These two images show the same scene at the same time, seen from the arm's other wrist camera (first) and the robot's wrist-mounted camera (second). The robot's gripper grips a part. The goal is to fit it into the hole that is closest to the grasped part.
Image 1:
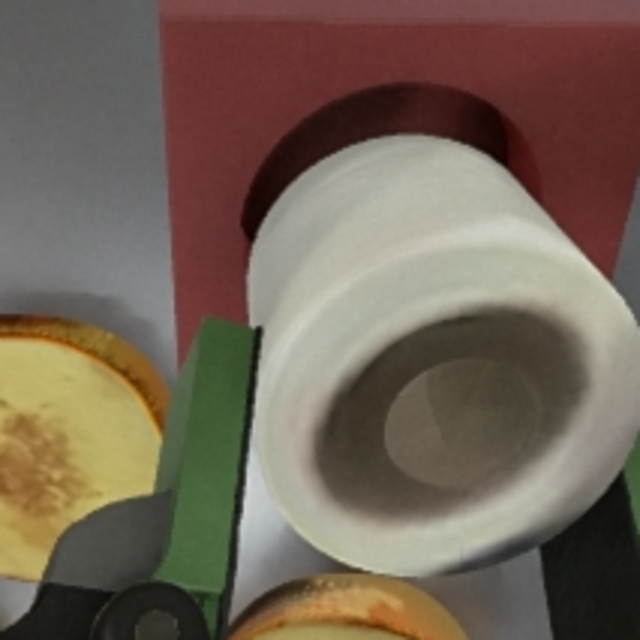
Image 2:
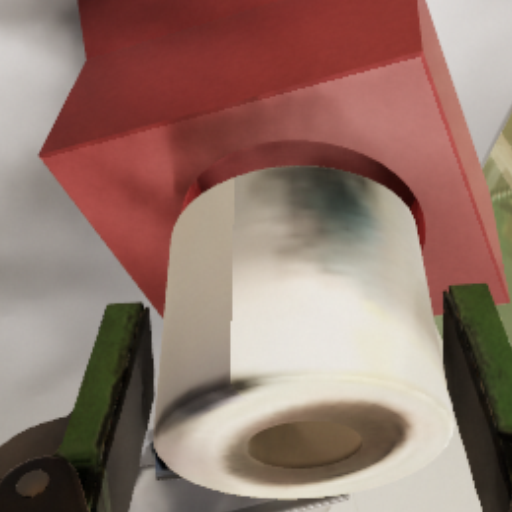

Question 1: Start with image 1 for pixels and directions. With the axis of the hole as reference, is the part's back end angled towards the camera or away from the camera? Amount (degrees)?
9.0° towards

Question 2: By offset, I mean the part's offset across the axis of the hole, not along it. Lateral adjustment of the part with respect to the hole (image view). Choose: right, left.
Right

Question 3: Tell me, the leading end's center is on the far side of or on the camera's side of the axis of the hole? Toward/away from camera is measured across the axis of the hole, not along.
far side
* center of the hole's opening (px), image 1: (397, 228)
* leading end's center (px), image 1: (400, 278)
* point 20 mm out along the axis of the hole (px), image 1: (423, 287)
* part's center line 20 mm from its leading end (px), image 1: (422, 331)
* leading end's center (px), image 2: (294, 243)
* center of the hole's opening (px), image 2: (302, 233)
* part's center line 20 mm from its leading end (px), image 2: (298, 319)
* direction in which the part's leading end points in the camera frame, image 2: [-0.04, -0.69, 0.73]
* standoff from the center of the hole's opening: 8.7 mm
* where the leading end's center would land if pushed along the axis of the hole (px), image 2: (296, 216)
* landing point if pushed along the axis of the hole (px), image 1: (390, 254)
